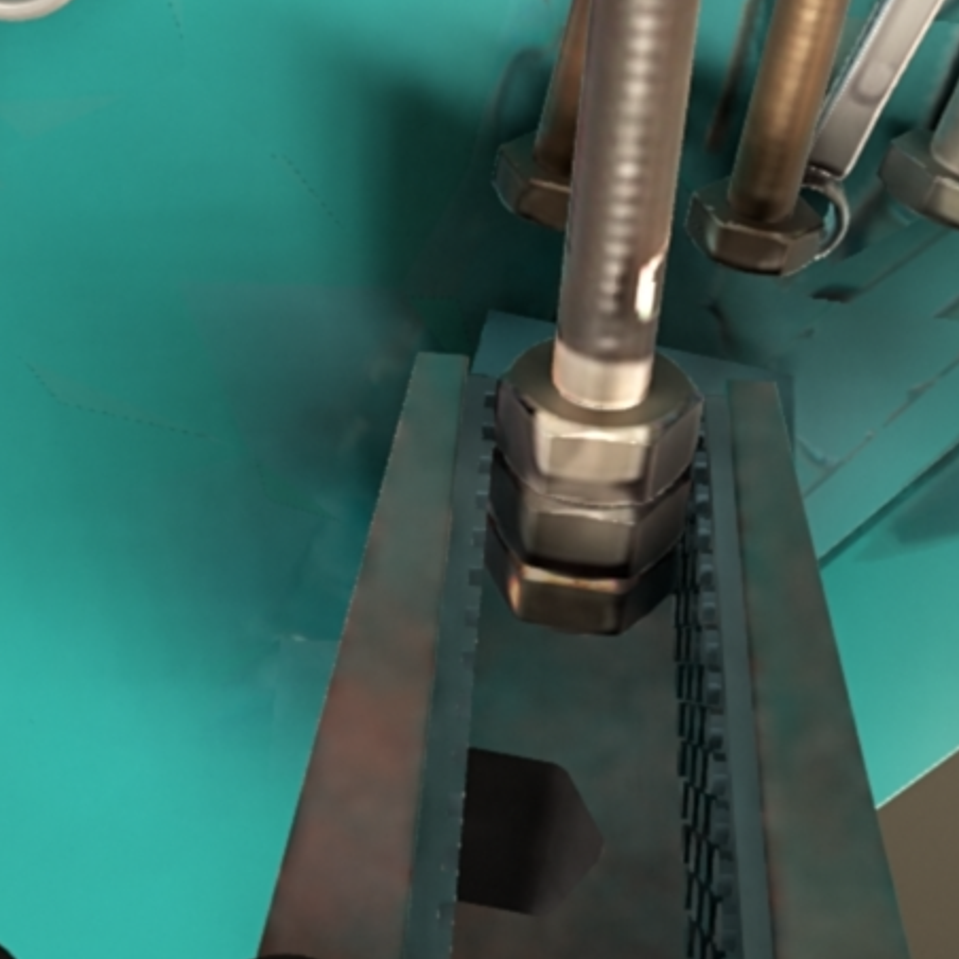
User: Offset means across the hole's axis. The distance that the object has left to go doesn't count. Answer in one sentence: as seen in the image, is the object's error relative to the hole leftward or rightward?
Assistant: Its error is rightward.
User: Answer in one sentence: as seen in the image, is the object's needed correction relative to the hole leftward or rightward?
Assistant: Its needed correction is leftward.
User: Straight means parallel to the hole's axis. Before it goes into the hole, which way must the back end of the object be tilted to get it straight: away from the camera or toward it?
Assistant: The back end must be tilted 3° toward the camera.
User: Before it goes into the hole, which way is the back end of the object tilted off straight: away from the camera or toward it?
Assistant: The back end is tilted 3° away from the camera.
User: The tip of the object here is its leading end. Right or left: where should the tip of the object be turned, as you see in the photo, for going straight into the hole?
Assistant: left
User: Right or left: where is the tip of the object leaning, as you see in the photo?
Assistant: right
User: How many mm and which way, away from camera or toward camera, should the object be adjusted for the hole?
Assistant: 10.6 mm toward the camera.
